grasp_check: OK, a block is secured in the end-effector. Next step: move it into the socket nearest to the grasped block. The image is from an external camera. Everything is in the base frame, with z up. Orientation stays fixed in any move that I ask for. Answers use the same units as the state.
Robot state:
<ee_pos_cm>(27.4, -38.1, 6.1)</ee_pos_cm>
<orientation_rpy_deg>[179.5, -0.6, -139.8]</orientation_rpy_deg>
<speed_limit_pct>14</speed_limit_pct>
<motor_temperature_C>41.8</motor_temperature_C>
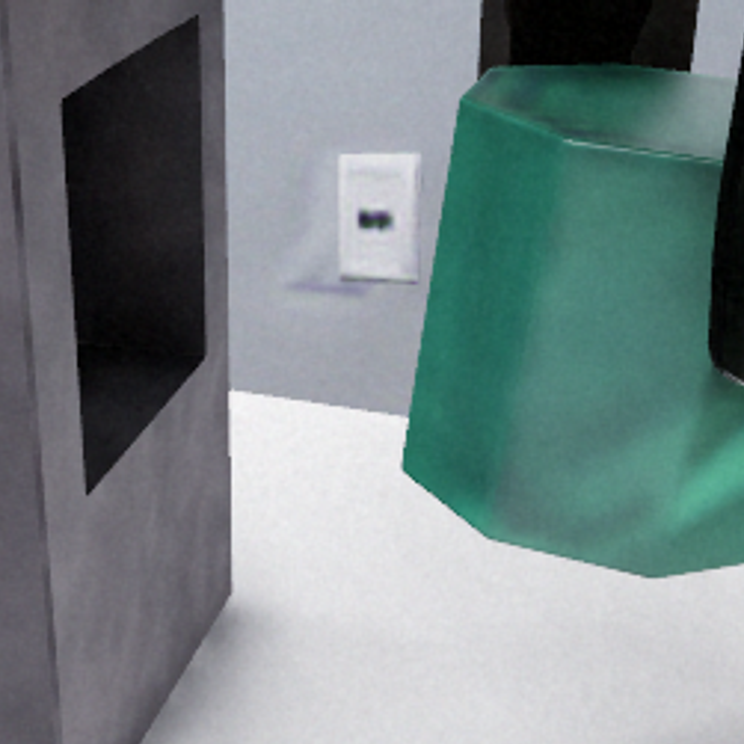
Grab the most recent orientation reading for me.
[179.5, -0.6, -139.8]
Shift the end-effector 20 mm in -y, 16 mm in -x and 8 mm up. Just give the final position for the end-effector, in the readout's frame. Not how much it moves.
(25.8, -40.1, 6.9)
